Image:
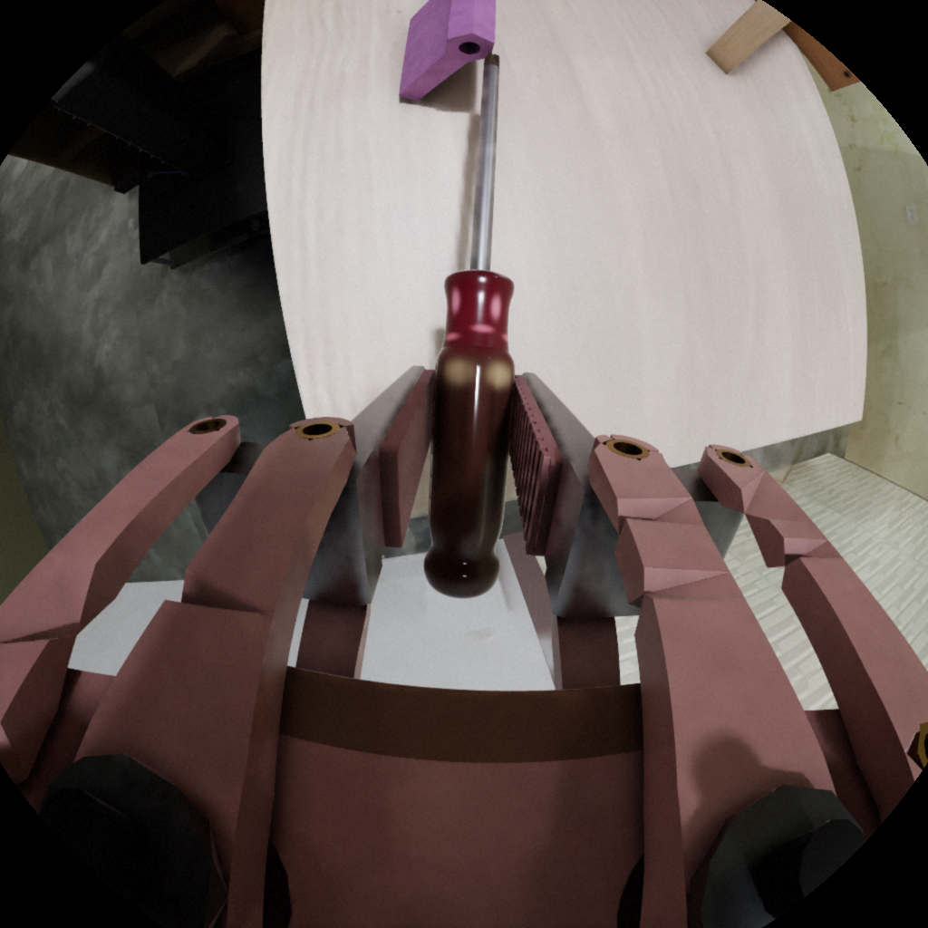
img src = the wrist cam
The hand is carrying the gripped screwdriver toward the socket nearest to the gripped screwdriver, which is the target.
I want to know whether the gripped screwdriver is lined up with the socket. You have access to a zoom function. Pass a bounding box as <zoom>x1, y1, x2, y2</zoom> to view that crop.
<zoom>410, 0, 540, 130</zoom>
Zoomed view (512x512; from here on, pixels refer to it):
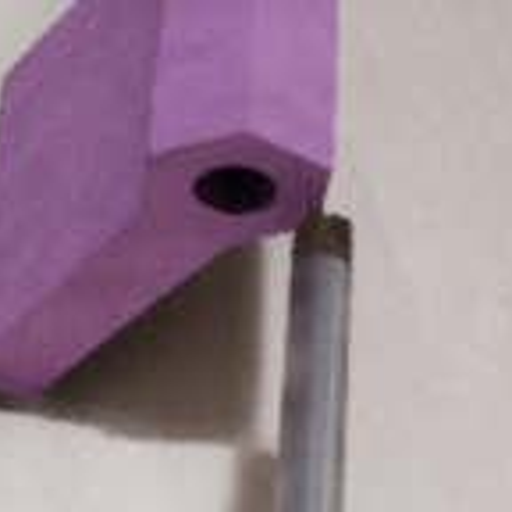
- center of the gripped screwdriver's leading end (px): (324, 220)
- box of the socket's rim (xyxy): [192, 165, 278, 214]
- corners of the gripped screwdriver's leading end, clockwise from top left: (312, 197), (357, 214), (334, 242), (290, 226)
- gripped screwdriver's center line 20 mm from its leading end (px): (318, 334)
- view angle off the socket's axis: 47°
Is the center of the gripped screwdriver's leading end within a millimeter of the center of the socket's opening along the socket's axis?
yes
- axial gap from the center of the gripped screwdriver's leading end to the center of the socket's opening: 1.0 mm
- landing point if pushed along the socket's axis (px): (324, 214)
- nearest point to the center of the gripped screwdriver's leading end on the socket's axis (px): (235, 196)
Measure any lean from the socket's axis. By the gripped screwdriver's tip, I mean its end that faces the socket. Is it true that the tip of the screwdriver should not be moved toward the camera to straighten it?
No
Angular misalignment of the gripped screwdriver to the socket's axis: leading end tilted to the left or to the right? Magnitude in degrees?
1° right
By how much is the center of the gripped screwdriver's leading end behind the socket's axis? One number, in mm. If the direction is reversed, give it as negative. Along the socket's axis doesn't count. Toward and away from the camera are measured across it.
+3.3
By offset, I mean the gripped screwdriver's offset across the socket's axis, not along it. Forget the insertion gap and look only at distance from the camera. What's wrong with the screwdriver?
Too far from the camera.
